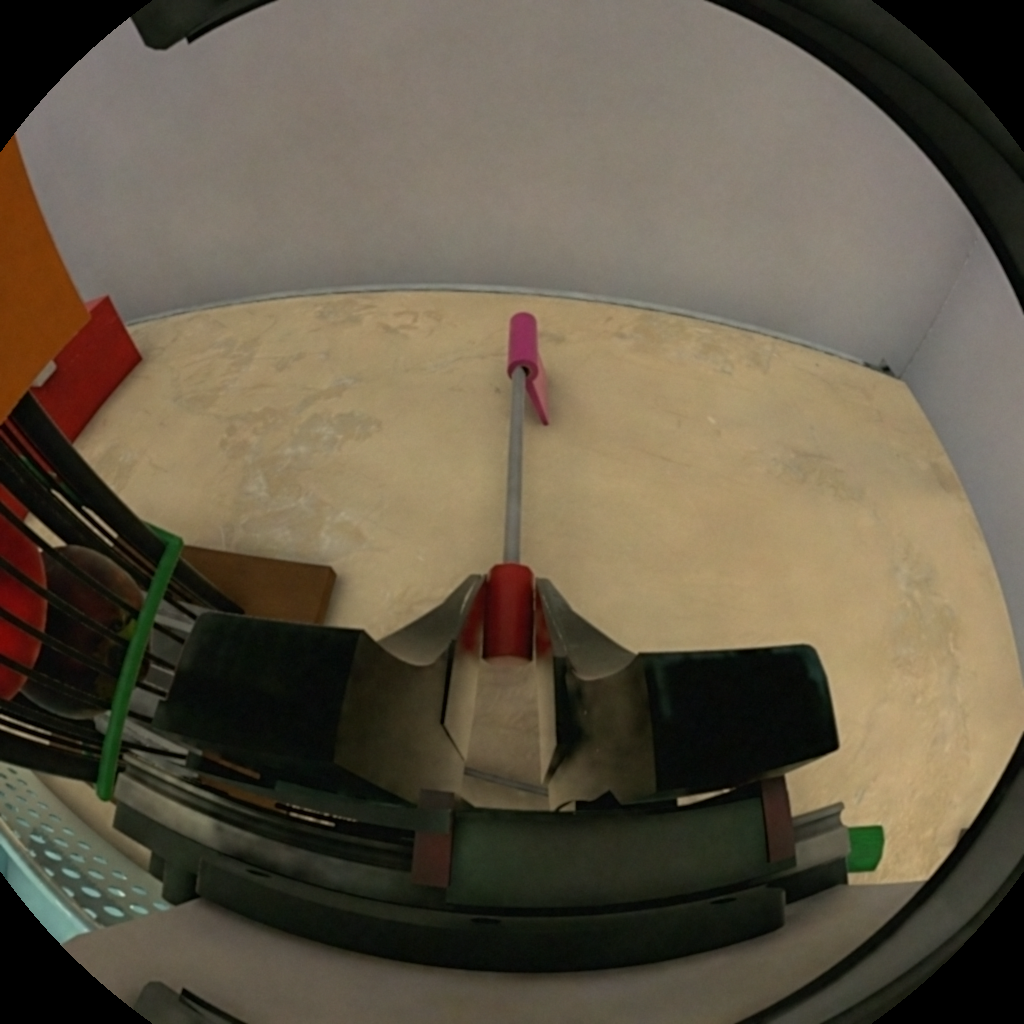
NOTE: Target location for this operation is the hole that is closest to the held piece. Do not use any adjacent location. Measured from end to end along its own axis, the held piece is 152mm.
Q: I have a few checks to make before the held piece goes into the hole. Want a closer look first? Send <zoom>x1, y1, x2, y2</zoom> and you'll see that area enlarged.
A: <zoom>470, 320, 570, 420</zoom>
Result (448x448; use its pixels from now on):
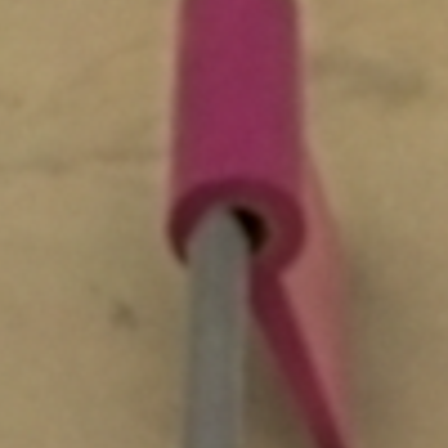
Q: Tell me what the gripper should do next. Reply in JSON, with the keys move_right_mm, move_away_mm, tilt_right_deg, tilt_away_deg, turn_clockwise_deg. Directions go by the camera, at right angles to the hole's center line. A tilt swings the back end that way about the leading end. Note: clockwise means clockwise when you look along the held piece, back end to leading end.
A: {"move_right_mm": 2.2, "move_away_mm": 4.1, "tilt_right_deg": 1, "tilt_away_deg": 0, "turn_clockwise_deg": 0}
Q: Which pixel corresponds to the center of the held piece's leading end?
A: (219, 212)
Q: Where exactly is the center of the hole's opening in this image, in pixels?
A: (237, 232)
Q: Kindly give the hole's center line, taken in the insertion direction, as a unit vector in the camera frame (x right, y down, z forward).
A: [0.02, -0.83, 0.56]
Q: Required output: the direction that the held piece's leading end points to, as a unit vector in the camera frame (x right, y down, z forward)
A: [0.03, -0.83, 0.55]
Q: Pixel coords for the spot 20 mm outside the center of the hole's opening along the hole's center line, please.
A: (235, 338)
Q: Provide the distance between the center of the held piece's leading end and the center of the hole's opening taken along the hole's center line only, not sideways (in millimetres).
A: 1.4
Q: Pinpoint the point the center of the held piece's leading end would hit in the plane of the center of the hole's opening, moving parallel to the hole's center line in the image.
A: (219, 205)
